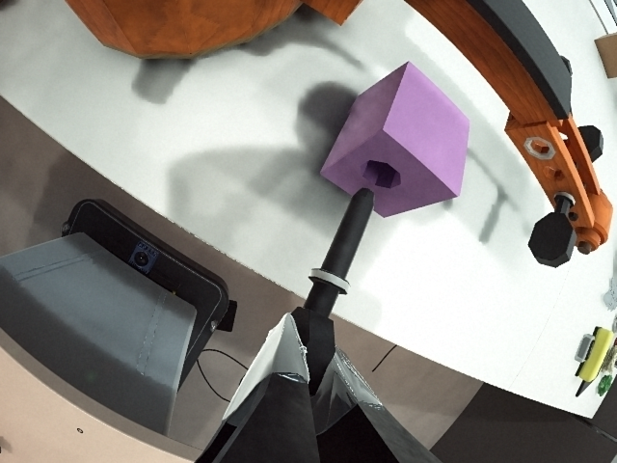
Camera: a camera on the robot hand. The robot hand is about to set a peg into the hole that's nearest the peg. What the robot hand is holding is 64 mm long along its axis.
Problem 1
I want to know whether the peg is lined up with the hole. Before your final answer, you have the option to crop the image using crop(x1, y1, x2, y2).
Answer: crop(280, 110, 440, 270)
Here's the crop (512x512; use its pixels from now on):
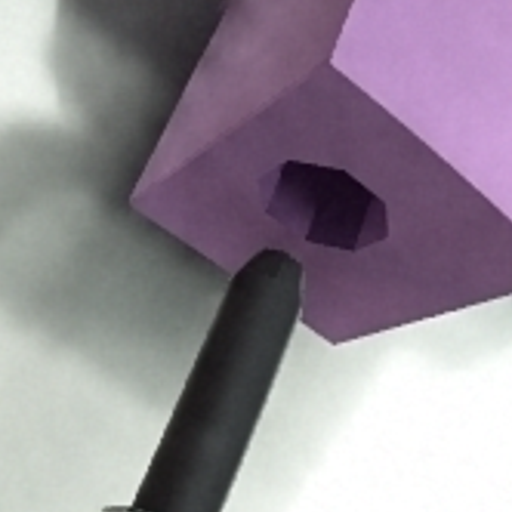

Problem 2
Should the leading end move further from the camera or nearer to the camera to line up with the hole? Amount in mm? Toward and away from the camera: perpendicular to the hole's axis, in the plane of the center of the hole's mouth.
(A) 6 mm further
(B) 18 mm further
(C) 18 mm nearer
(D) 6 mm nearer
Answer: D

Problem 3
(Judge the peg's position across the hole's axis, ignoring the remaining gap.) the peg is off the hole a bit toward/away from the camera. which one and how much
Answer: away, 6 mm

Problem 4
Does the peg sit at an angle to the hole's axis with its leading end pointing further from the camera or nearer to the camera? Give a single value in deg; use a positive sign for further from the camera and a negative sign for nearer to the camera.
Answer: 0.4
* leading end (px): (280, 261)
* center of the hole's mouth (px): (323, 207)
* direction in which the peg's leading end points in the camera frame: [0.41, -0.86, 0.31]
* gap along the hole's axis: 4 mm
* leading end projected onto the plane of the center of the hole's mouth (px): (292, 231)
